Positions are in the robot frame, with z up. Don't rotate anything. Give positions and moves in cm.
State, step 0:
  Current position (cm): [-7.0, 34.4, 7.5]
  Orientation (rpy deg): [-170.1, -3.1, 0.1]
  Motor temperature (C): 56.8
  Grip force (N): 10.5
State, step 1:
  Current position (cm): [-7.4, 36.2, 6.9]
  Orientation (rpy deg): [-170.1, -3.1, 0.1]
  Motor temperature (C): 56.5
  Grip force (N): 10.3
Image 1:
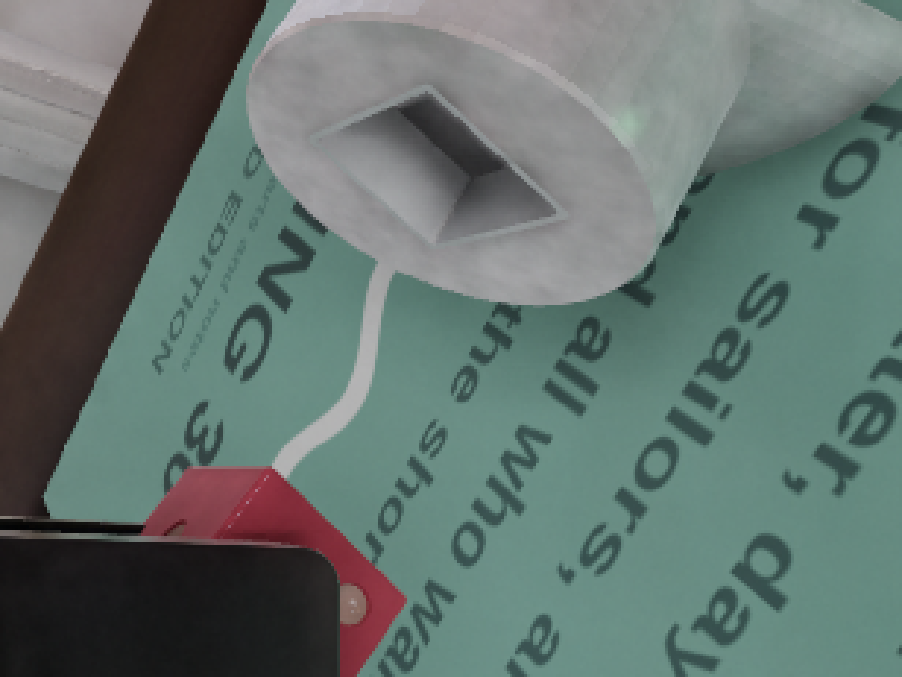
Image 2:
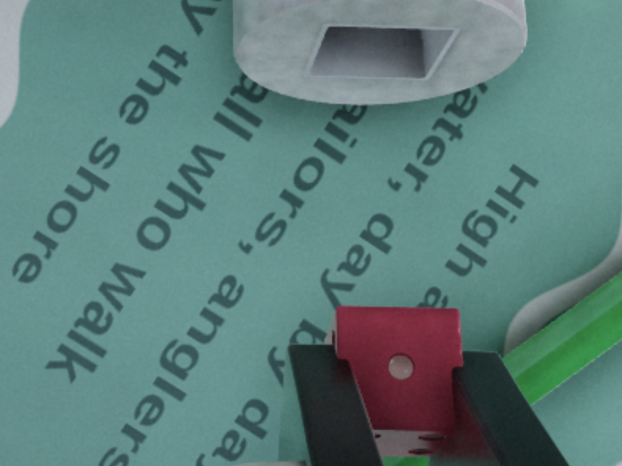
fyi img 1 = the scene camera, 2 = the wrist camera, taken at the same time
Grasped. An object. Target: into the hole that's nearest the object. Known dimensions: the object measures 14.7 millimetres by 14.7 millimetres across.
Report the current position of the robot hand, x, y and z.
[-7.4, 36.2, 6.9]

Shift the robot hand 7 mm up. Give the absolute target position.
[-7.4, 36.2, 7.6]

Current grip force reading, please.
10.3 N
